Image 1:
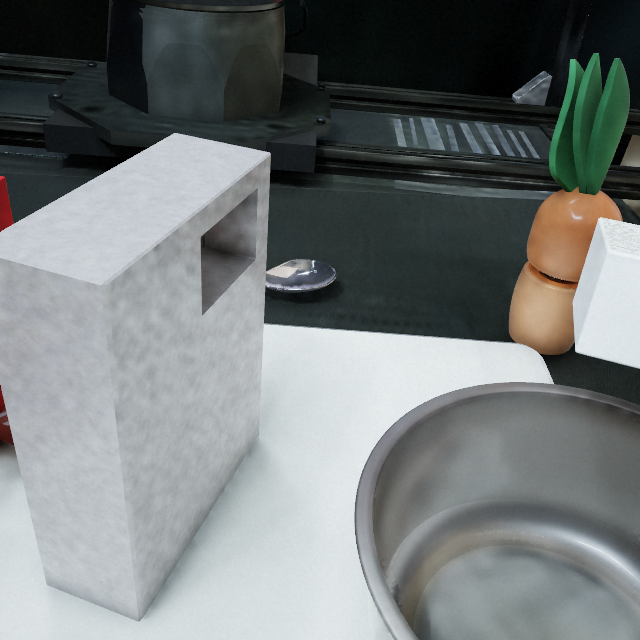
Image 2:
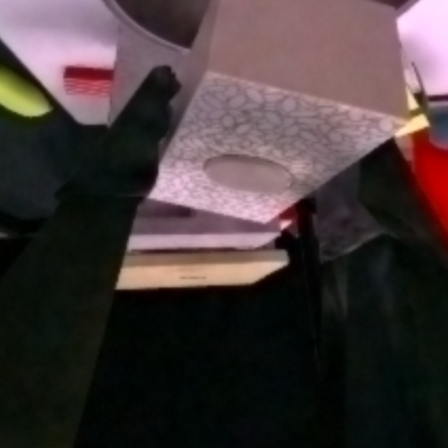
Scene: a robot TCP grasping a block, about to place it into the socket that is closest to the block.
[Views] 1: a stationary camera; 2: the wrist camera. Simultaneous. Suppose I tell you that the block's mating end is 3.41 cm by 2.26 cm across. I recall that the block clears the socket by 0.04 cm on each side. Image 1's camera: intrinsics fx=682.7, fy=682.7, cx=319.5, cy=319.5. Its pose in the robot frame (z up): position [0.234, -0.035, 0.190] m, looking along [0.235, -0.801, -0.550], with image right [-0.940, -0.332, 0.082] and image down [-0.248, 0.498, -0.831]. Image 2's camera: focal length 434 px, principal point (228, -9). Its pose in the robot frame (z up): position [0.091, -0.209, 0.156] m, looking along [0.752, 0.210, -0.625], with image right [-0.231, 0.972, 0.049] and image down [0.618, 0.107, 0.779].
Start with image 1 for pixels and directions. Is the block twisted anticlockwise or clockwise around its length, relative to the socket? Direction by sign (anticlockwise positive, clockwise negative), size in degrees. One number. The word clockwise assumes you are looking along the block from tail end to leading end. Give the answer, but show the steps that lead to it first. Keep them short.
Across its leading end, its midline runs from (573, 325) to (602, 231)
Matched to the socket, that would run from (573, 321) to (603, 234)
So it's rolled about 11° clockwise
So: -11

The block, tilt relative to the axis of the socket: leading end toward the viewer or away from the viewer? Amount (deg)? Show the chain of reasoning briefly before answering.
If it were straight, the block would be seen about 96° from end-on
It's seen about 96° from end-on
Its tail end leans 96 - 96 = 0°
So: 0°

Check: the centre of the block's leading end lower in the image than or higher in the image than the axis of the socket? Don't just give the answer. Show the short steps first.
Leading end at (587, 280), socket at (231, 249)
Gap along the axis ≈ 90.3 mm
Pushed straight in, it lands at (222, 196)
Its miss has a component of 48.9 px toward the top of the picture
Scale that way ≈ 3.79 px/mm
Offset = 48.9 / 3.79 = 12.9 mm
So: Higher

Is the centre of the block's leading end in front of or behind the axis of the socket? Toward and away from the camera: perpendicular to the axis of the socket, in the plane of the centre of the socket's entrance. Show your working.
Image 1: leading end at (587, 280), socket at (231, 249)
Image 2: leading end at (211, 167), socket at (159, 189)
Let g be the gap along the axis, d the offset away from image 1's camera, and s the offset downward in image 1
s ≈ -12.9 mm
In image 1 it looks 78.5 mm out along the axis: 0.93 g + 0.38 d + 0.01 s = 78.5
In image 2 it looks 11.4 mm across the axis (right is positive): -0.99 d + 0.13 s = 11.4
Solving: g = 89.9 mm, d = -13.2 mm
So: In front

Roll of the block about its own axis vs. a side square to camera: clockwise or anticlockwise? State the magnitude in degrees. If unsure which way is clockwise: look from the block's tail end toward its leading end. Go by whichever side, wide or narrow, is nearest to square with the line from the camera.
15° anticlockwise
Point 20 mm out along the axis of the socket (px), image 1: (298, 266)
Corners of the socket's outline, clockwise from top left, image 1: (200, 236), (257, 187), (255, 259), (202, 316)
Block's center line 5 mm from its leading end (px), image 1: (610, 285)
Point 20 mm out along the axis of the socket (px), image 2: (164, 176)
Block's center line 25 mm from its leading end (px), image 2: (233, 135)
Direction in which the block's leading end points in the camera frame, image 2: [-0.23, 0.61, 0.75]
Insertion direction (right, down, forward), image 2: [-0.23, 0.62, 0.75]
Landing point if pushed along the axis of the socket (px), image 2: (170, 232)

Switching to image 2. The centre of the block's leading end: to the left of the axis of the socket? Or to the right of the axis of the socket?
Right

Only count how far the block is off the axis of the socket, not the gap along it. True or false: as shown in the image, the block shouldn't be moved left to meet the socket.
False
